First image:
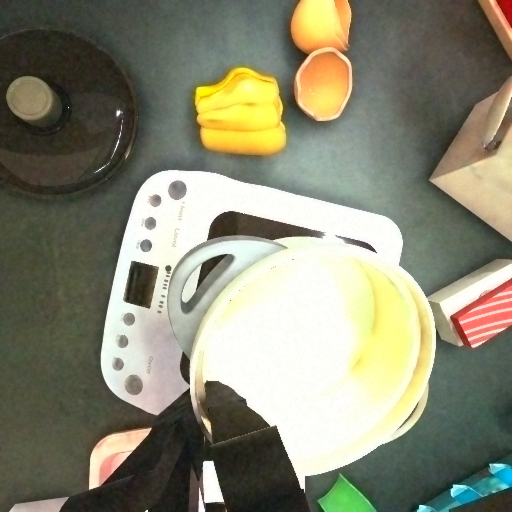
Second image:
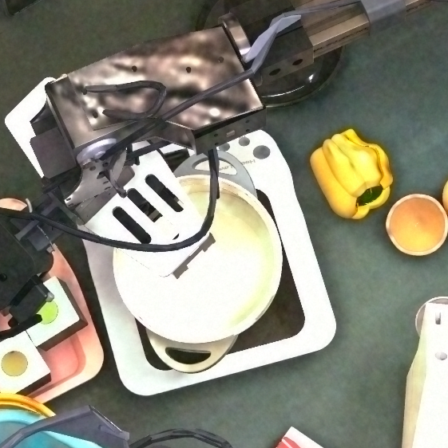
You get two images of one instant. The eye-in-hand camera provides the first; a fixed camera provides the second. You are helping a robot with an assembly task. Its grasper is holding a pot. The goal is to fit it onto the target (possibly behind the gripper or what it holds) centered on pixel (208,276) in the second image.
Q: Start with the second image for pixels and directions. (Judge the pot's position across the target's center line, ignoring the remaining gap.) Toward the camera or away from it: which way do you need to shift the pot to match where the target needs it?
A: Toward
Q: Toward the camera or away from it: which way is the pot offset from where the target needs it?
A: Away
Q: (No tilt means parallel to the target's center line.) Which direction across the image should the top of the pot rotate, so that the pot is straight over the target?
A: Right
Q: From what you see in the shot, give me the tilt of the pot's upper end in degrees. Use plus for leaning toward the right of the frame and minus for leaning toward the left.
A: -9°
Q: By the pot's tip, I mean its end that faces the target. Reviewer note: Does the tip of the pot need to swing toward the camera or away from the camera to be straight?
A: The tip needs to swing 12° toward the camera.
